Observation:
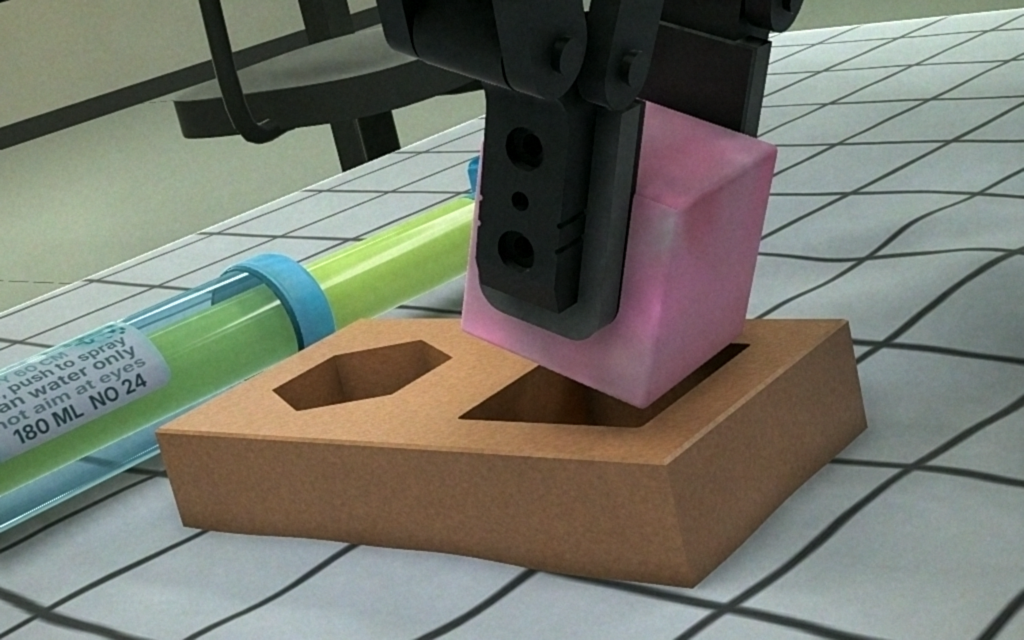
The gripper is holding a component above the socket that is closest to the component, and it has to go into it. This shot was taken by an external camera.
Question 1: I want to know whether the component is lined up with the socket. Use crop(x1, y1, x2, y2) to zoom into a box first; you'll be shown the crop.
crop(340, 20, 960, 640)
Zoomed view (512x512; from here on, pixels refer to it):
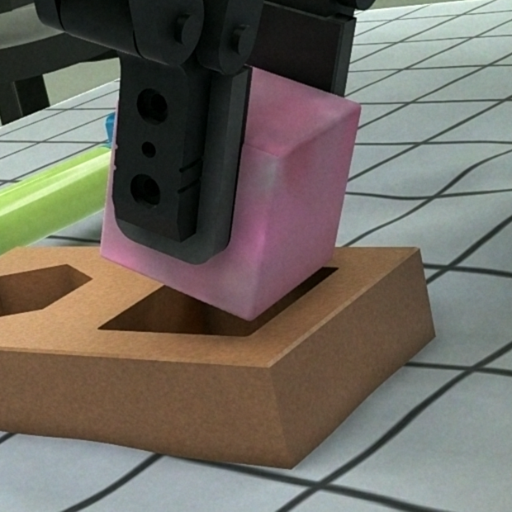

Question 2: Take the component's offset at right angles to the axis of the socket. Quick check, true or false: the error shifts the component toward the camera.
True

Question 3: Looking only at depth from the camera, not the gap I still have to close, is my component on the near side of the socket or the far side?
It's on the near side.

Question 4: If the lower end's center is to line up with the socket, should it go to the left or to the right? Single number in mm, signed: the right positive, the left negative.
-1

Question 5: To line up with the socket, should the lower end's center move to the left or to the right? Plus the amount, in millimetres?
1 mm left

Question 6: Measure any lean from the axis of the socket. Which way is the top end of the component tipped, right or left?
It's tipped right.

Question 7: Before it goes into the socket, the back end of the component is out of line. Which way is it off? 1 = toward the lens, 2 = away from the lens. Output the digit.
1

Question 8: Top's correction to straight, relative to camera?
13° away from the camera.

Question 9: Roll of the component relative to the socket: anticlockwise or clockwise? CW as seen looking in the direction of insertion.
anticlockwise

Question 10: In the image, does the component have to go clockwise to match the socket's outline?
Yes.
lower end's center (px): (217, 259)
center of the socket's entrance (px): (219, 298)
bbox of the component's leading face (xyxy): [96, 202, 334, 324]
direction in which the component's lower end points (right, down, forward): [-0.10, 0.87, 0.48]
